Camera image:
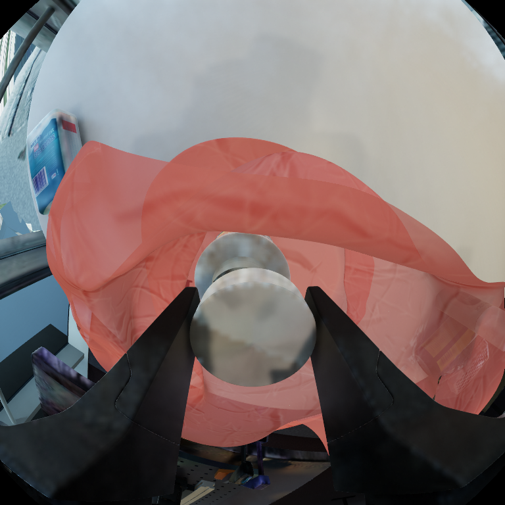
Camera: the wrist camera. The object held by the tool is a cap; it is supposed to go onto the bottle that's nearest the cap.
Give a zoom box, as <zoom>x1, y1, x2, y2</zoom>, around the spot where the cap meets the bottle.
<zoom>170, 240, 360, 430</zoom>
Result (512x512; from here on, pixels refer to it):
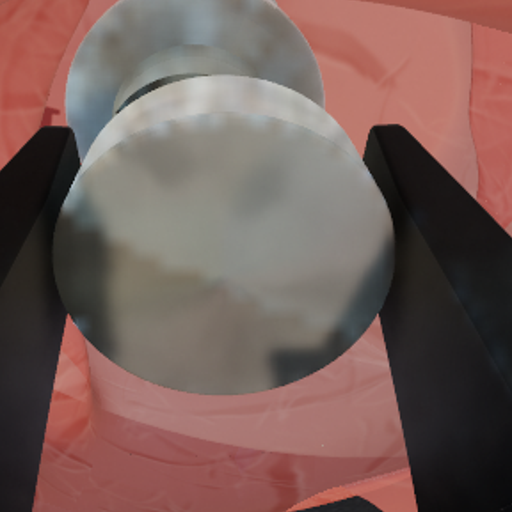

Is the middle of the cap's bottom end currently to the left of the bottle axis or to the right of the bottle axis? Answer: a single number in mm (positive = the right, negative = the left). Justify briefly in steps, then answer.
Leading end at [222, 216], bottle at [192, 159]
Gap along the axis ≈ 25.5 mm
Pushed straight on, it lands at [218, 146]
Its miss has a component of 26.4 px to the right
Scale that way ≈ 5.81 px/mm
Offset = 26.4 / 5.81 = 4.5 mm
Answer: +4.5

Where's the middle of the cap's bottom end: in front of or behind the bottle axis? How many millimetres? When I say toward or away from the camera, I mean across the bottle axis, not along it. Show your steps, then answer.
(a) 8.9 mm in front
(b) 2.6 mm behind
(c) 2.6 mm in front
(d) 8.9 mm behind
Leading end at [222, 216], bottle at [192, 159]
Gap along the axis ≈ 25.5 mm
Pushed straight on, it lands at [218, 146]
Its miss has a component of 13.7 px toward the viewer
Scale that way ≈ 5.31 px/mm
Offset = 13.7 / 5.31 = 2.6 mm
Answer: c
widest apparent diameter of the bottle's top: 179 px
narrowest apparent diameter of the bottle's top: 161 px
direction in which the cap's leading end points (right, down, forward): [-0.02, -0.20, 0.98]
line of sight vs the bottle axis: 23 degrees
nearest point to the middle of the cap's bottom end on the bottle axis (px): [188, 233]
